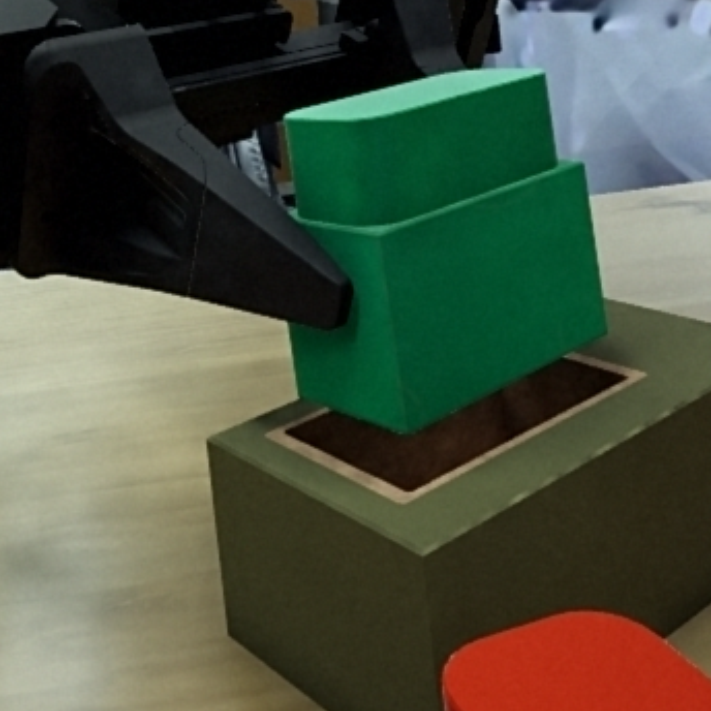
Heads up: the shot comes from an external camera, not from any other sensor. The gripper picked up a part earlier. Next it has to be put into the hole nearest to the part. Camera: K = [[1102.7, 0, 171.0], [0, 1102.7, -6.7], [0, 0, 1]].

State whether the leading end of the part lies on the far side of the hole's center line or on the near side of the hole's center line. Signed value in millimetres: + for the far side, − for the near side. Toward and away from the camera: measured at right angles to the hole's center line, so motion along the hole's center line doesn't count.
-0.8

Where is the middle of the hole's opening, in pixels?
[459, 404]

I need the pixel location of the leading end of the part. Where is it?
[456, 364]

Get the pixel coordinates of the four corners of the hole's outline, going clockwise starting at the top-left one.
[281, 432], [496, 337], [631, 377], [409, 493]

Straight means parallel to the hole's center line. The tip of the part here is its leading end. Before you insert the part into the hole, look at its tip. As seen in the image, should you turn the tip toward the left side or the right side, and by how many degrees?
The left side, 2 degrees

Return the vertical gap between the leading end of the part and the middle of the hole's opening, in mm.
9.0

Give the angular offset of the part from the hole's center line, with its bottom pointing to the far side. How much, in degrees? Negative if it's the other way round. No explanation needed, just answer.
-1

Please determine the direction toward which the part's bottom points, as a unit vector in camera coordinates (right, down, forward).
[0.14, 0.99, 0.01]

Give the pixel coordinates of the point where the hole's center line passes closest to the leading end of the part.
[455, 363]

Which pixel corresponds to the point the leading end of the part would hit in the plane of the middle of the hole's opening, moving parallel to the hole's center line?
[460, 405]

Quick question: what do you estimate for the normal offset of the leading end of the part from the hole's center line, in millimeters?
0.8
